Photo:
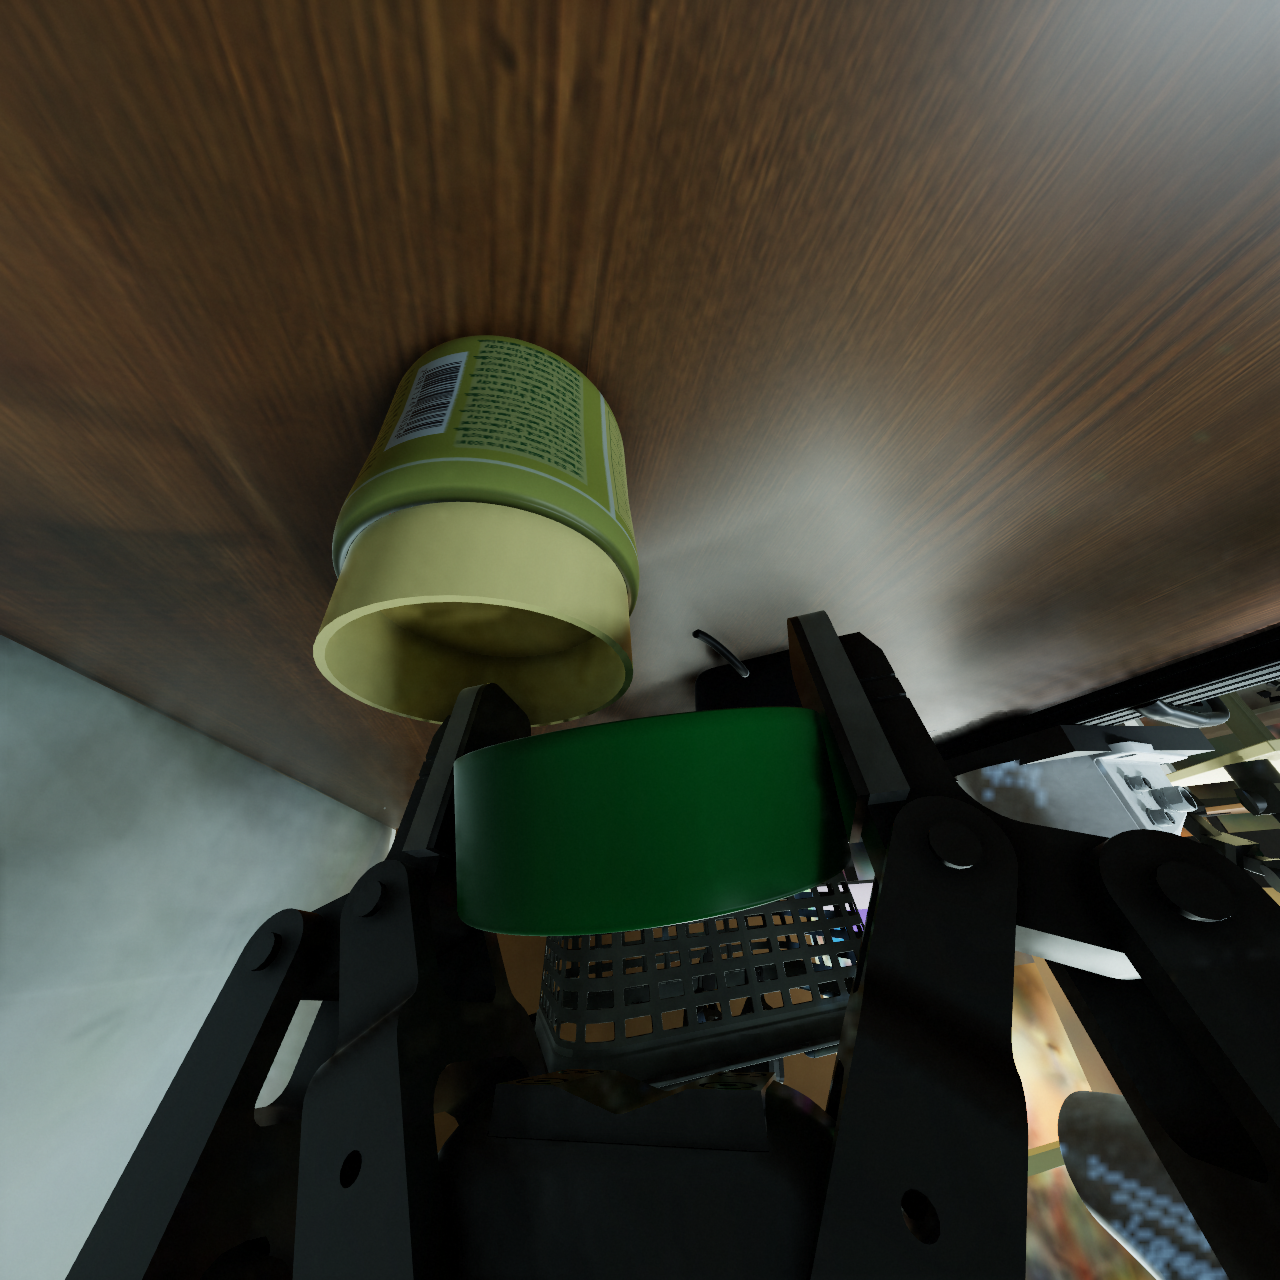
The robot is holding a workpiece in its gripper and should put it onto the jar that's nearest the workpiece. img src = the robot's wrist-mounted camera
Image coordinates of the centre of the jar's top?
(489, 681)

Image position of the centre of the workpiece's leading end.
(639, 744)

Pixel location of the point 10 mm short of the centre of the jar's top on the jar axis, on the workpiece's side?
(484, 726)

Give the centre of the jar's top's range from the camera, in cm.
9.5 cm

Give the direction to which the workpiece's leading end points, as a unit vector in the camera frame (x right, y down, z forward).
[-0.13, -0.93, 0.33]

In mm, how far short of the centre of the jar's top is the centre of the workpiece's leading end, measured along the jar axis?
15.4 mm

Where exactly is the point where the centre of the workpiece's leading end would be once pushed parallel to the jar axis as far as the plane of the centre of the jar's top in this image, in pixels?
(634, 675)

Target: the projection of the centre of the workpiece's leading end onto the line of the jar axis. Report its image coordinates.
(481, 753)

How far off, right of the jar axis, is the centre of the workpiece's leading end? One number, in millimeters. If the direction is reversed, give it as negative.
+30.9

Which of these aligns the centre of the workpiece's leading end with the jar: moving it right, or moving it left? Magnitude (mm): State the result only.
Left, 30.9 mm

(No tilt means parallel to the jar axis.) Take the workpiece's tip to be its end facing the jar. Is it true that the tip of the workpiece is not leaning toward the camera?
No

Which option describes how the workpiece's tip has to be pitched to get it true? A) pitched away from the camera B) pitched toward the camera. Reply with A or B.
A

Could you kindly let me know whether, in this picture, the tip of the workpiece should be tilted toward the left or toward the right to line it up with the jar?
The tip should be tilted toward the right.

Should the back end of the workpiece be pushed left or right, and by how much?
Left, 5°
